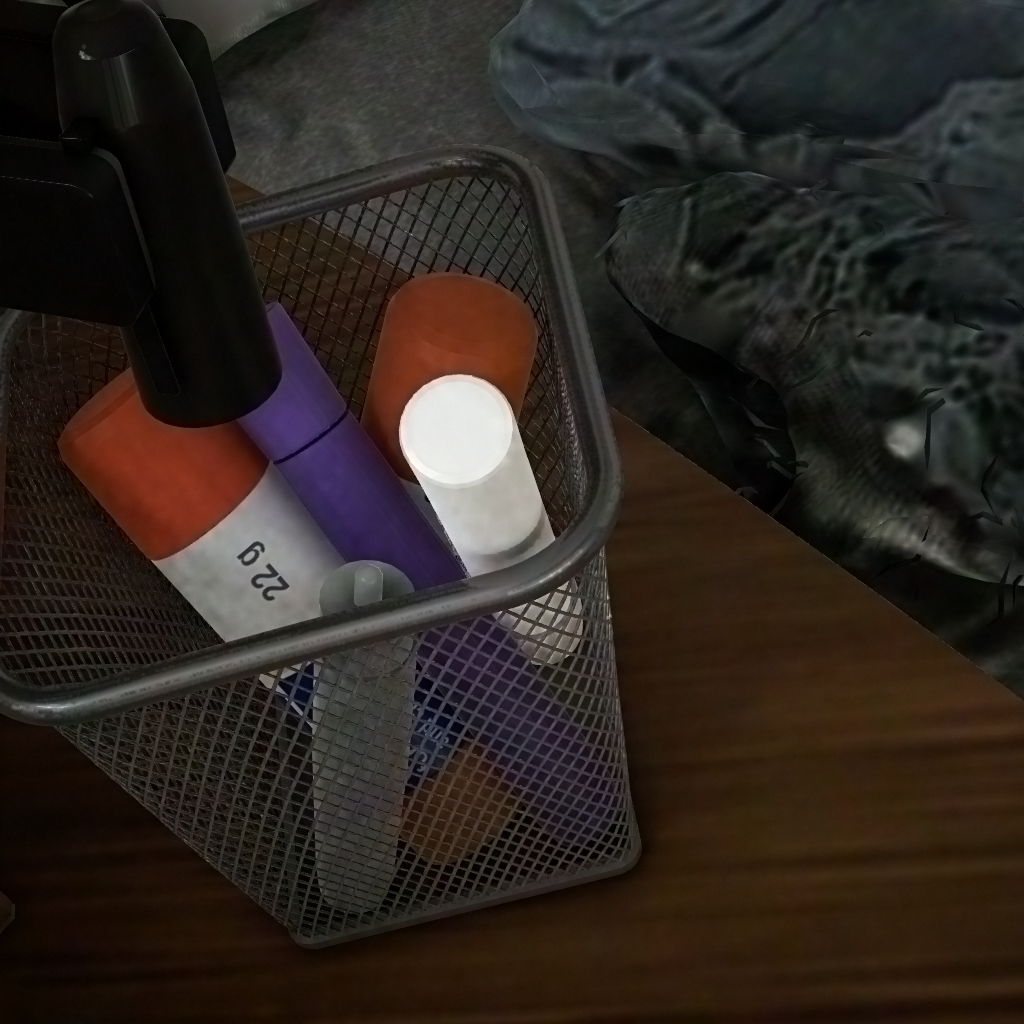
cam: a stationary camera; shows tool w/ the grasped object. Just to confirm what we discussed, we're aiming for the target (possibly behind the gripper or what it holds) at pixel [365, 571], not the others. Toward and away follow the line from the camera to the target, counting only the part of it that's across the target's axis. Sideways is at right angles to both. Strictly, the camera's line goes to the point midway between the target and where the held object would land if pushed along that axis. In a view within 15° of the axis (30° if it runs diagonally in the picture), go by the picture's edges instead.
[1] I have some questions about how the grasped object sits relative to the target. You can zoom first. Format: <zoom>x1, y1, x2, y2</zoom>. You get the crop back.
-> <zoom>0, 210, 550, 760</zoom>
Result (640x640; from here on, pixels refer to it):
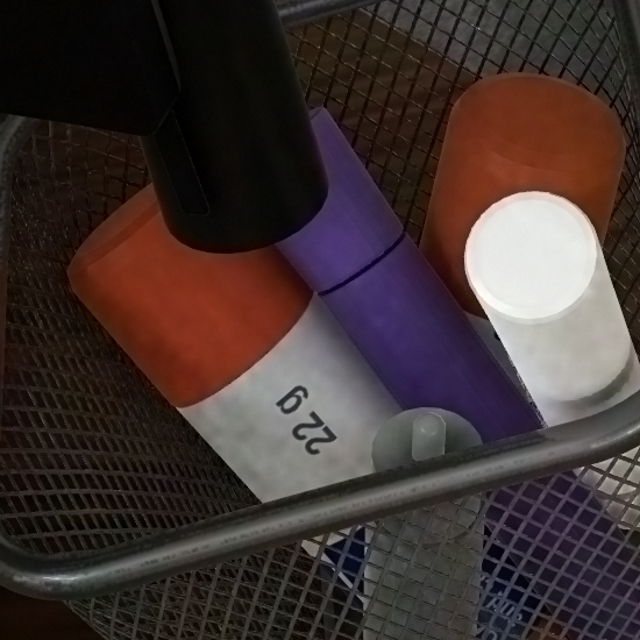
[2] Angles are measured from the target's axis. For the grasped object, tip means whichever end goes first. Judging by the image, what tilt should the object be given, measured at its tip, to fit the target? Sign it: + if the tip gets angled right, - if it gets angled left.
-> 9°
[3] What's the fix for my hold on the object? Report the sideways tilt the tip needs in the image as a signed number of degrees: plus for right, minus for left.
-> 9°
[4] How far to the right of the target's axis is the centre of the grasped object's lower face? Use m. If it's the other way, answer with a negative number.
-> -0.0067
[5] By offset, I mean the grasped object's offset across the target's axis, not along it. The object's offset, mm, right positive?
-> -6.7 mm
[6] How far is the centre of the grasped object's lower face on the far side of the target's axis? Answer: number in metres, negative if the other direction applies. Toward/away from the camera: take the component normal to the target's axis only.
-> +0.0044
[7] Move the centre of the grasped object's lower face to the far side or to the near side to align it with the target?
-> Near side
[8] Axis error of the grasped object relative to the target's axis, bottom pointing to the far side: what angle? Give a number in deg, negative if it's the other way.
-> -2
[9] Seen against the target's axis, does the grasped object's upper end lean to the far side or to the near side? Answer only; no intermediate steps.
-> Far side
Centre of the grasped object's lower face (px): (247, 200)
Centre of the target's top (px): (424, 420)
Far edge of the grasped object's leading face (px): (224, 155)
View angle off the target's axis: 43 deg
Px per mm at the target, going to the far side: 5.9
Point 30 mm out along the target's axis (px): (343, 257)
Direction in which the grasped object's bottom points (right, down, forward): [0.13, 0.72, 0.68]
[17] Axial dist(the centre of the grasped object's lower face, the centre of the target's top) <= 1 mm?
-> No
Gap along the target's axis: 0.0401 m
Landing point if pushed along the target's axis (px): (365, 422)
